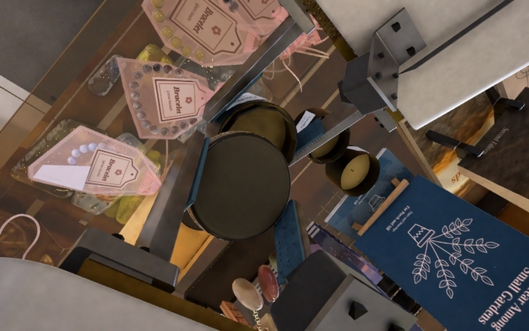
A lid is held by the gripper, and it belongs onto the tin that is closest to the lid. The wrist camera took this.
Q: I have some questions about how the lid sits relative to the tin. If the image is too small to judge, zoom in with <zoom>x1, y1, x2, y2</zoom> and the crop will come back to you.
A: <zoom>80, 60, 310, 290</zoom>
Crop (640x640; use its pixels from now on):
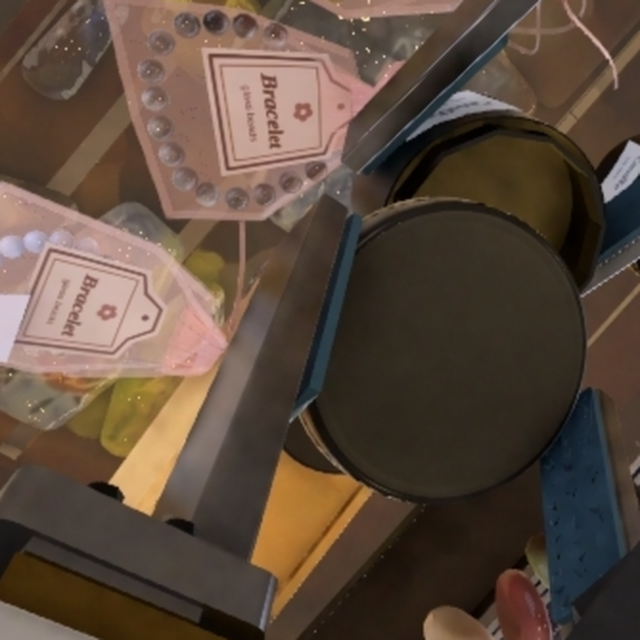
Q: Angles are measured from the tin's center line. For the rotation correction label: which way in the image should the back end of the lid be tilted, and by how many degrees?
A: Left, 6°
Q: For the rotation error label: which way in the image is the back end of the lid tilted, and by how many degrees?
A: Right, 6°
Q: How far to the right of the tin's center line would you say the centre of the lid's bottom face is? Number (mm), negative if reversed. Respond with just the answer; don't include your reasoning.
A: -26
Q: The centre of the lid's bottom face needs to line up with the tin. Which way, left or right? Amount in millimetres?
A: right, 26 mm
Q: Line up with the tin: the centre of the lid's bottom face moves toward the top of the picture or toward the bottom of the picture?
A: up
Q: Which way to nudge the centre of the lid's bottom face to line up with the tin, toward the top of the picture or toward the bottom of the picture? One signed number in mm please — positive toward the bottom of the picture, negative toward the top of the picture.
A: -12
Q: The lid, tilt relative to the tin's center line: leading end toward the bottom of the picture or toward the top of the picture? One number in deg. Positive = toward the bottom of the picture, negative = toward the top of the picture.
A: +16
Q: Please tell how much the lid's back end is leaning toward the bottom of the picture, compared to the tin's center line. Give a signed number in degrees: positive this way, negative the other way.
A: -16
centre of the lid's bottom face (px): [440, 348]
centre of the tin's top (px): [504, 242]
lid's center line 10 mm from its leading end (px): [456, 355]
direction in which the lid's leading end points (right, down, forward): [-0.43, -0.09, 0.90]
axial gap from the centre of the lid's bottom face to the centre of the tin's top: 30 mm
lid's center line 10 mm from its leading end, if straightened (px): [452, 368]
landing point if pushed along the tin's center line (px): [409, 297]
